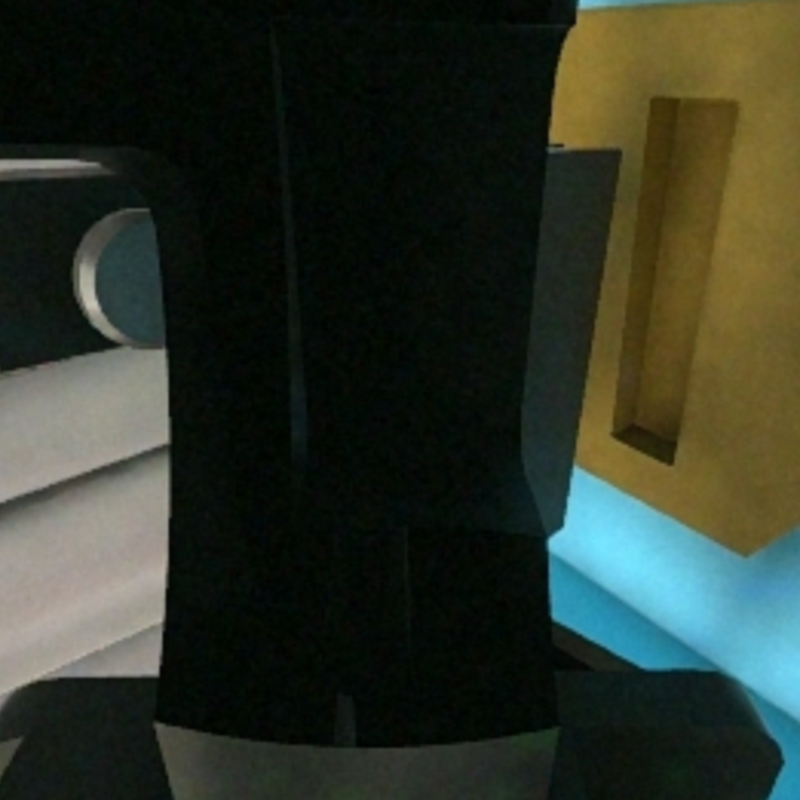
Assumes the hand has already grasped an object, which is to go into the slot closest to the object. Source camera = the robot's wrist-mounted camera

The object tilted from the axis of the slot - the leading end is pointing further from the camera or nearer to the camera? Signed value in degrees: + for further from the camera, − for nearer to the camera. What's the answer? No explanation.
11

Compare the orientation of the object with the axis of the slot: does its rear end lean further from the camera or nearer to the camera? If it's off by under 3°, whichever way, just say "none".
Nearer

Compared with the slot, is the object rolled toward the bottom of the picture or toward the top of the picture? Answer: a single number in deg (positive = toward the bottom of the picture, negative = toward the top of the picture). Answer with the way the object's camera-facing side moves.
0

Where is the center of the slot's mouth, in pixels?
(663, 301)

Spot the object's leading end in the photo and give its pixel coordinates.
(558, 356)

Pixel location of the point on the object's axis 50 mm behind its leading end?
(393, 424)

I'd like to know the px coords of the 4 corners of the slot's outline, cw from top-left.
(650, 95), (740, 99), (673, 467), (610, 437)

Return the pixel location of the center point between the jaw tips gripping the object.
(402, 561)

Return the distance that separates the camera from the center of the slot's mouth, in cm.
17.7 cm

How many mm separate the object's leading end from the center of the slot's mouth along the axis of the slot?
39.3 mm

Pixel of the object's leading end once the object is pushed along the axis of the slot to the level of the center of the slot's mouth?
(667, 309)
